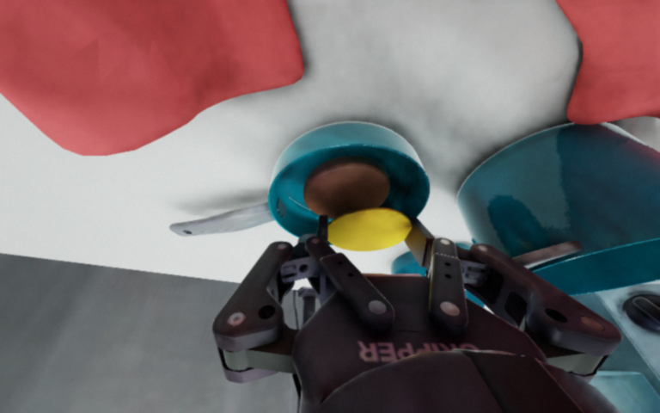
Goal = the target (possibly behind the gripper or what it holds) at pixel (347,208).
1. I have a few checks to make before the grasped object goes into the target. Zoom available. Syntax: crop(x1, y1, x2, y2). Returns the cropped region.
crop(210, 20, 550, 360)
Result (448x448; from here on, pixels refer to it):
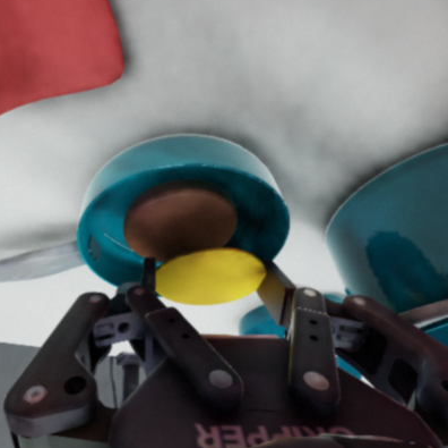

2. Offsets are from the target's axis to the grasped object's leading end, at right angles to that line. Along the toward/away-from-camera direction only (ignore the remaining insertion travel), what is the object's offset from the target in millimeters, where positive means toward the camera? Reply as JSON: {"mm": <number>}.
{"mm": -22.0}

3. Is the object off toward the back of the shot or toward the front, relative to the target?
Toward the back
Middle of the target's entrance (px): (181, 249)
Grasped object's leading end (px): (207, 278)
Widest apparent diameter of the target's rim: 208 px
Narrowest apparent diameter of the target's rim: 126 px
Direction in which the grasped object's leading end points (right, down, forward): [0.00, -0.81, 0.58]
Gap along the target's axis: 7.9 mm
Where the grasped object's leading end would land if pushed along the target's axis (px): (205, 267)
